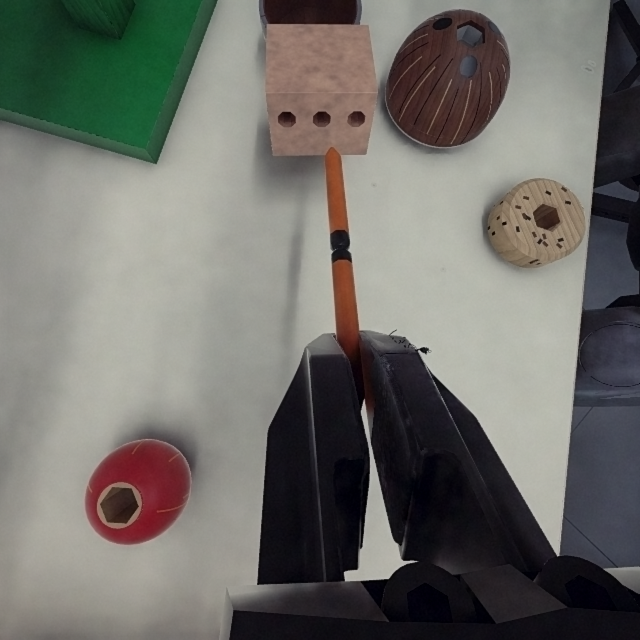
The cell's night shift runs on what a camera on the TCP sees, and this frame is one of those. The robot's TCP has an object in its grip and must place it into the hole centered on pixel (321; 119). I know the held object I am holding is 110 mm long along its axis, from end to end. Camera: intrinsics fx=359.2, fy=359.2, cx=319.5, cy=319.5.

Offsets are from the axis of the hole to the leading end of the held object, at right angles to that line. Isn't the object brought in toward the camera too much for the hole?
Yes

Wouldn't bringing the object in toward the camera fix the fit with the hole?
No

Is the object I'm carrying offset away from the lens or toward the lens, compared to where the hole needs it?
It's offset toward the lens.

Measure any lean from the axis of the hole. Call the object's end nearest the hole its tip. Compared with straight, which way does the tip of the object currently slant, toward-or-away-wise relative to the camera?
Away from the camera

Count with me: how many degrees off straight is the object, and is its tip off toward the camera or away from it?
9.7 degrees, away from the camera.

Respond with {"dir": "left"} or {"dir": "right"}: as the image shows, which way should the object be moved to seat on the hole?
{"dir": "left"}

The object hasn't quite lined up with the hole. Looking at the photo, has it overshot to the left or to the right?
It has overshot to the right.
